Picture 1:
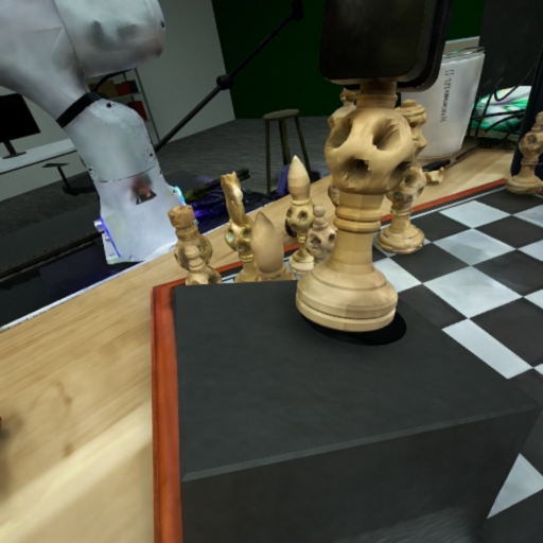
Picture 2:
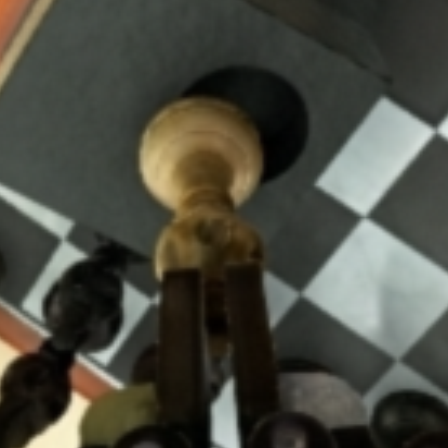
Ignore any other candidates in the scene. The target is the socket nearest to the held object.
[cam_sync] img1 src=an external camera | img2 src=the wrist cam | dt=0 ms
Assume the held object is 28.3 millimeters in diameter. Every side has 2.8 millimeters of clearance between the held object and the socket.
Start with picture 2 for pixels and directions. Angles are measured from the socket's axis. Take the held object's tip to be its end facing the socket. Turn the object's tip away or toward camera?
toward

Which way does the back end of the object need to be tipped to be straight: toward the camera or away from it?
The back end needs to be tipped away from the camera.

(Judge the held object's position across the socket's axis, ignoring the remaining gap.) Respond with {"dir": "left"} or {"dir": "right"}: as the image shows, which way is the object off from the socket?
{"dir": "left"}

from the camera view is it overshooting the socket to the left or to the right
to the left
